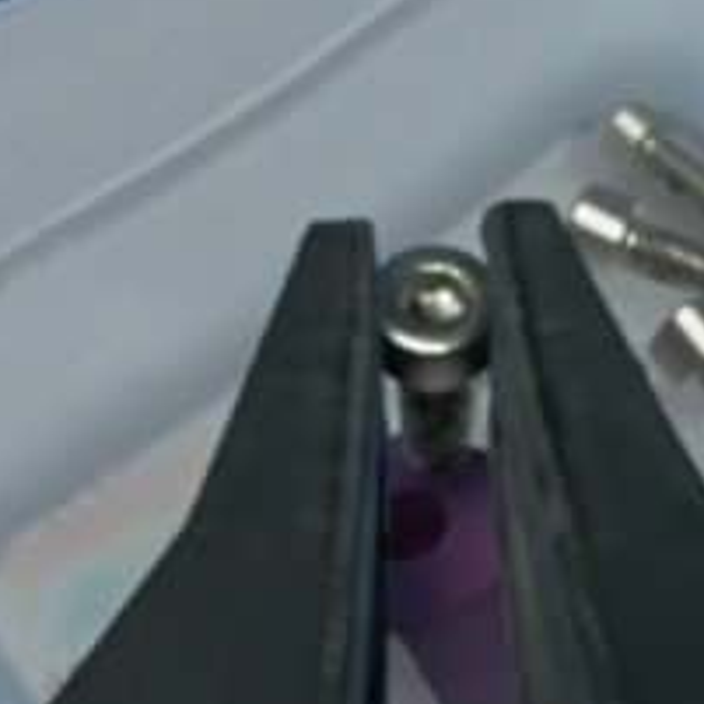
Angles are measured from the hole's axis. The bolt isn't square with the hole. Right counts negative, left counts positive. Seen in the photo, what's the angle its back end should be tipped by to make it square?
8°

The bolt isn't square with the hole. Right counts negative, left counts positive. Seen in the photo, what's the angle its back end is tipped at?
-8°

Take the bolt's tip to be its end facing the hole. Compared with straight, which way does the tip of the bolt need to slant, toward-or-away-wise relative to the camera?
Toward the camera

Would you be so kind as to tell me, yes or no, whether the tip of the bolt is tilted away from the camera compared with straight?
Yes

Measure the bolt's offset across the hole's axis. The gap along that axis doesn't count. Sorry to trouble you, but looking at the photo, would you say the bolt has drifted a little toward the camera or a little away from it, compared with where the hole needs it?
away

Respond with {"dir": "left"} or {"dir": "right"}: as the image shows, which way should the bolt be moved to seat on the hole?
{"dir": "left"}

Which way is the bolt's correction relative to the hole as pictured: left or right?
Left
